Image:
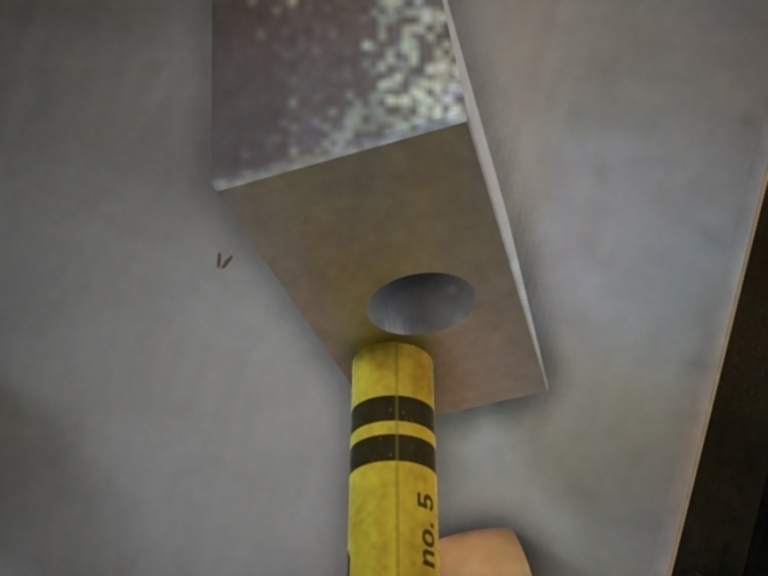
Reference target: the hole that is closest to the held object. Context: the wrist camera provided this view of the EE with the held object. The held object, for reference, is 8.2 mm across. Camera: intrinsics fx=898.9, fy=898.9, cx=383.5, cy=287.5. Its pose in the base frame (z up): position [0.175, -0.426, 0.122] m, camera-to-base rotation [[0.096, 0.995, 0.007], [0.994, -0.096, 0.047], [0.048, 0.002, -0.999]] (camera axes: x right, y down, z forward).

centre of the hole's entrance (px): (421, 305)
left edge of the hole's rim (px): (366, 313)
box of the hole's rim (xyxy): [366, 272, 477, 335]
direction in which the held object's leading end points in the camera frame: [0.00, -0.82, 0.57]
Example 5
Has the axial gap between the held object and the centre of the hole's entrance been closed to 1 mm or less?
yes
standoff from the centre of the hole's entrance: 0.5 mm
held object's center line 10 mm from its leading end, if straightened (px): (404, 451)
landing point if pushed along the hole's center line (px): (392, 356)
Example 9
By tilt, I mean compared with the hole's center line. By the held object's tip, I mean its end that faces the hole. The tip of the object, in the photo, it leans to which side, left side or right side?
right
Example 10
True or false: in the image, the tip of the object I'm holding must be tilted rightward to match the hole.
False
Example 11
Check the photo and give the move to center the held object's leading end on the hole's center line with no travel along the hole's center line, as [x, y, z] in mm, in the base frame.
[-5.2, 2.9, 7.4]
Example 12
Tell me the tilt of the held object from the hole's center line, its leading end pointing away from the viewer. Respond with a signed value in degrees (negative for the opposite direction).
+1
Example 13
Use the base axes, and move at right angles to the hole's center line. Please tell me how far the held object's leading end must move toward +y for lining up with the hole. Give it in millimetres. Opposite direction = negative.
+2.9
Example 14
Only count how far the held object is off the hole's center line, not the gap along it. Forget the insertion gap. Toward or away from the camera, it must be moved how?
Toward the camera
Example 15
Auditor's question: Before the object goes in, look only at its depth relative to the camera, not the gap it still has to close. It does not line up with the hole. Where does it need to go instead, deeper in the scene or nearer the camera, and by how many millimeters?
Nearer the camera, 8.8 mm
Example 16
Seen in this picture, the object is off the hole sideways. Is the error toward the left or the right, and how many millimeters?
Toward the left, 3.6 mm
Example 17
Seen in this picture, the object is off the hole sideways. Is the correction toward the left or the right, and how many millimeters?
Toward the right, 3.6 mm
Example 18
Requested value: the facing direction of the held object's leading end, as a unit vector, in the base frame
[-0.81, 0.11, -0.57]
